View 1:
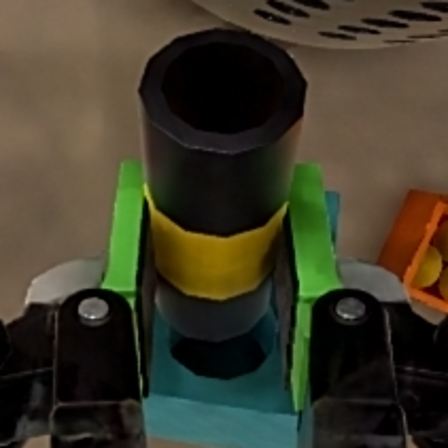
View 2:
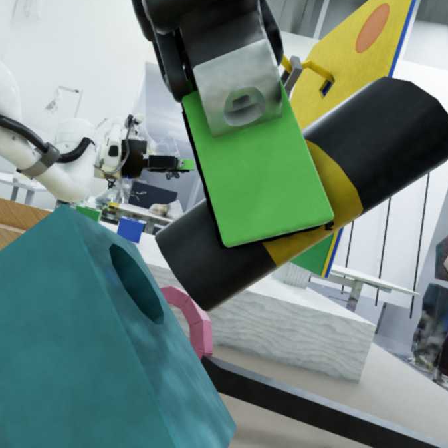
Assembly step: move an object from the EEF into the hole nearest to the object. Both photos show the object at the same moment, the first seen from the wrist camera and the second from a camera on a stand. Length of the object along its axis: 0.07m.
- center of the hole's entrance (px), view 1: (220, 327)
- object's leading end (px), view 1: (211, 289)
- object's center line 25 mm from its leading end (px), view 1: (215, 234)
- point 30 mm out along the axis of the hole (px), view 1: (224, 267)
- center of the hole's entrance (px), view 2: (137, 282)
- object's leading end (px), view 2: (181, 271)
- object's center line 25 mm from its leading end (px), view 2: (255, 221)
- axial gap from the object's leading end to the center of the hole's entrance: 12.3 mm
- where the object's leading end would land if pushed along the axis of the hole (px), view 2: (146, 294)
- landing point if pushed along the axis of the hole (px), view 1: (210, 312)
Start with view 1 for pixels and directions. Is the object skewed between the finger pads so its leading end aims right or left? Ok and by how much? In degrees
0.1° left
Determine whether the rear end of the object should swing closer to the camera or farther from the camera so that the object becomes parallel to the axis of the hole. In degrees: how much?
0.5° farther
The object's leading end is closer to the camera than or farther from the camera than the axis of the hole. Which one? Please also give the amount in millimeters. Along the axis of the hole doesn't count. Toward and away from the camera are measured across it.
3.9 mm farther
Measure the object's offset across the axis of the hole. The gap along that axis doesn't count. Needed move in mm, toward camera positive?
3.9 mm
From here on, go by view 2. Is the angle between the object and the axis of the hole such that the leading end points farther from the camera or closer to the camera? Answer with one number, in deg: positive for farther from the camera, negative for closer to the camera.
0.3
